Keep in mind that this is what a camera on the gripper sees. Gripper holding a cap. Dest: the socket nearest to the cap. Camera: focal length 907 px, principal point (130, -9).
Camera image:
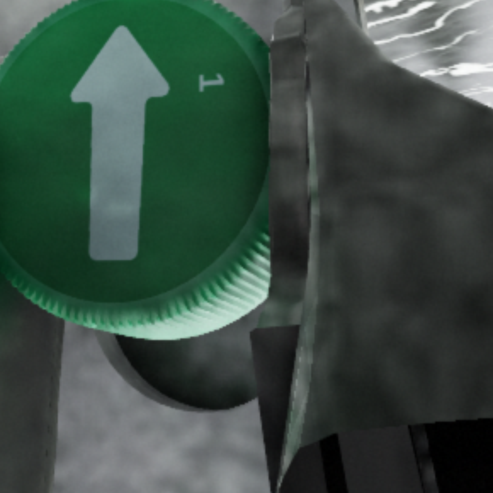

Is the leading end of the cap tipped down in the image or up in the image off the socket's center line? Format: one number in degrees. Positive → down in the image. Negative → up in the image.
2

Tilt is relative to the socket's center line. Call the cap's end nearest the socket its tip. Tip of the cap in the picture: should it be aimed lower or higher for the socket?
higher

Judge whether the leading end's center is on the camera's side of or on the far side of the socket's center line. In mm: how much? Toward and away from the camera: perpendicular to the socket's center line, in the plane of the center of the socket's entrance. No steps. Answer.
Camera's side, 5 mm

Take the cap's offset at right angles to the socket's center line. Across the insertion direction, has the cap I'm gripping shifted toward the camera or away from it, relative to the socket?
It has shifted toward the camera.

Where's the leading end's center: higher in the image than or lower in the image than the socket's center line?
Higher

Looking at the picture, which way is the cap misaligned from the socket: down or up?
Up
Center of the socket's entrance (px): (197, 279)
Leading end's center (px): (164, 173)
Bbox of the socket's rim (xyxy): [86, 160, 317, 412]
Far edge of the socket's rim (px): (96, 233)
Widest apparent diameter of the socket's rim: 252 px
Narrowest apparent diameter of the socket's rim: 231 px
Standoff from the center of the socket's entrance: 40 mm
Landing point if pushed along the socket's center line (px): (257, 229)
